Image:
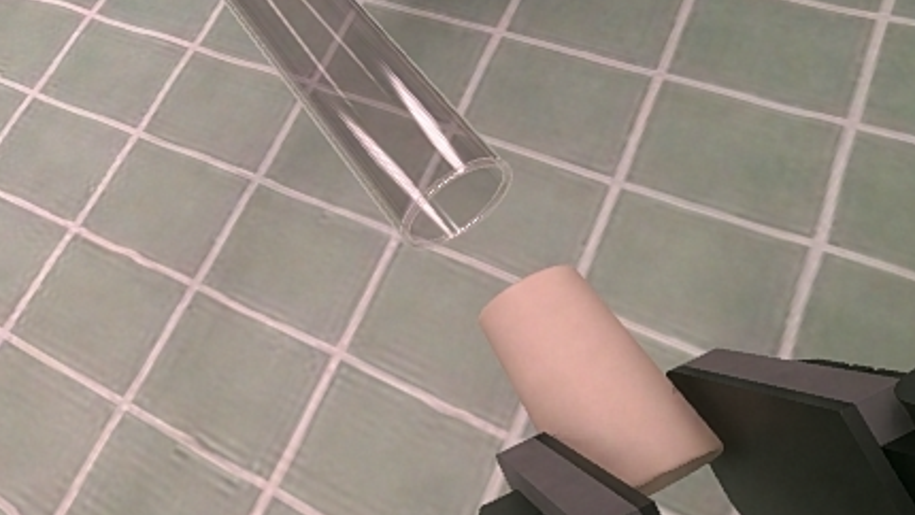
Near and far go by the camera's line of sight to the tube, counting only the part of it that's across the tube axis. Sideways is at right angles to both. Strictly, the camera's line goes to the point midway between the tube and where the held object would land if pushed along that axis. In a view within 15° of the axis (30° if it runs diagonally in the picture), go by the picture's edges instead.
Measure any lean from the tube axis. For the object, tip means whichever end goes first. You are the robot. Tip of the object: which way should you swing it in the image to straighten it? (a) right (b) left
b

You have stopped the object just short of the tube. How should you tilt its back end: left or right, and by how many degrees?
Right, 5°

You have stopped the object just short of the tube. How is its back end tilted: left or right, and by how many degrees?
Left, 5°
